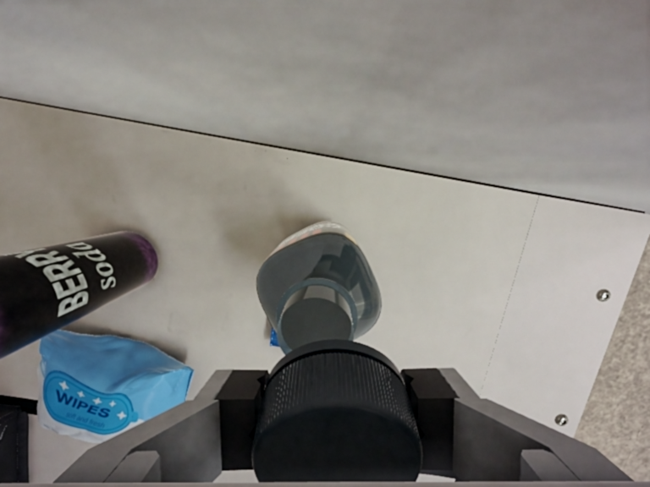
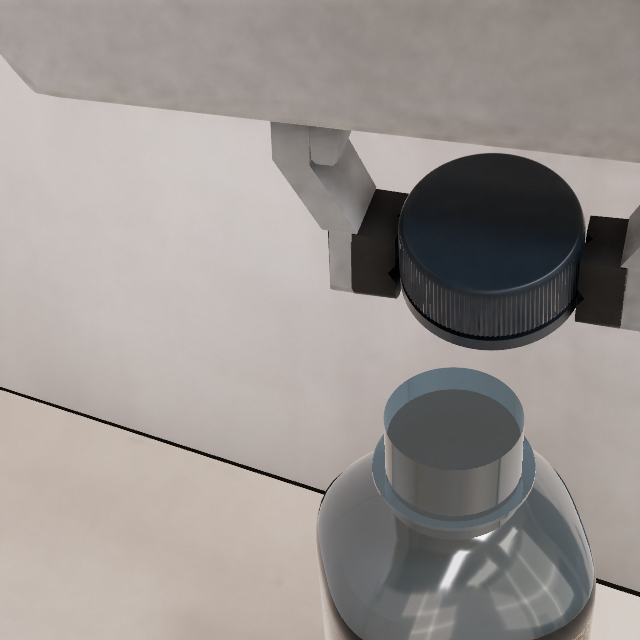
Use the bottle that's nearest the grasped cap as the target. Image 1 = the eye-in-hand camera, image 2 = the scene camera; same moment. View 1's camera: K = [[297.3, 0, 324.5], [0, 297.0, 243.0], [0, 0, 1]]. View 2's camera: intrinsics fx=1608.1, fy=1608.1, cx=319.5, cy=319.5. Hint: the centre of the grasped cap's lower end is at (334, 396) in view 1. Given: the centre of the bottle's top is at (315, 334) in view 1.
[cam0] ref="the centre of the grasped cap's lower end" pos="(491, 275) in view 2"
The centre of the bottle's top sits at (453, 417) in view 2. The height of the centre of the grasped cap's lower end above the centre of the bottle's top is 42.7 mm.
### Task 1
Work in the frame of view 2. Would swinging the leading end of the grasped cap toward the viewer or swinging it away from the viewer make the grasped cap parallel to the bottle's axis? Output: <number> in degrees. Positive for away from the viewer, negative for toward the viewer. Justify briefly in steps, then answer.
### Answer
If it were straight, the grasped cap would be seen about 48° from end-on
It's seen about 38° from end-on
Its tail end leans 48 - 38 = 10° toward the viewer, so its leading end points away from the viewer
Answer: -10
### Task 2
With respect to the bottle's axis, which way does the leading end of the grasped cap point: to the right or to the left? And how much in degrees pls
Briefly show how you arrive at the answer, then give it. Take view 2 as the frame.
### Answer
Leading end at (491, 275)
10 mm back along its center line: (491, 246)
If it were straight, that would be at (492, 240)
The difference has a component of 0.9 px to the left
At about 4.8 px/mm, that's 0.9 / 4.8 = 0.2 mm
Its tail end leans asin(0.2 / 10) = 1° that way, so its leading end points to the right
Answer: 1° right
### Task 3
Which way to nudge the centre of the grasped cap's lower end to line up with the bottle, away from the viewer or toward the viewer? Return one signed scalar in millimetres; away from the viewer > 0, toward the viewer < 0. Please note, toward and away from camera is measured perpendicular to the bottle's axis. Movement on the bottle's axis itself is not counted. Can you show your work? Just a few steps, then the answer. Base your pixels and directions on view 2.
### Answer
View 2: leading end at (491, 275), bottle at (453, 417)
View 1: leading end at (334, 396), bottle at (315, 334)
Let g be the gap along the axis, d the offset away from view 2's camera, and s the offset to the right in view 2
s ≈ 8.0 mm
In view 2 it looks 30.3 mm out along the axis: 0.68 g + 0.73 d - 0.01 s = 30.3
In view 1 it looks 16.0 mm out along the axis: 0.46 g - 0.85 d - 0.25 s = 16.0
Solving: g = 42.6 mm, d = 1.9 mm
Answer: -1.9
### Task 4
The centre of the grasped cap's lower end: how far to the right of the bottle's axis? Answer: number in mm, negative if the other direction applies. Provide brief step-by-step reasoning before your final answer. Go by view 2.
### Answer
Leading end at (491, 275), bottle at (453, 417)
Gap along the axis ≈ 42.7 mm
Pushed straight on, it lands at (488, 412)
Its miss has a component of 34.5 px to the right
Scale that way ≈ 4.33 px/mm
Offset = 34.5 / 4.33 = 8.0 mm
Answer: +8.0
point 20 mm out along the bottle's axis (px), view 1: (312, 361)
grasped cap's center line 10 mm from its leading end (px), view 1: (335, 430)
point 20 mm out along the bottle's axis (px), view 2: (453, 356)
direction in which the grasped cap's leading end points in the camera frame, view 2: [0.09, 0.59, 0.80]
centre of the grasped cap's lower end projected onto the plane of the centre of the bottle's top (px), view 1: (333, 327)
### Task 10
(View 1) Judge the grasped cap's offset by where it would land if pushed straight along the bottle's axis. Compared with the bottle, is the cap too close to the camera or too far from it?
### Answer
Too close
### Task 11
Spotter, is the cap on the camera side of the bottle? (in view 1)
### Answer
Yes
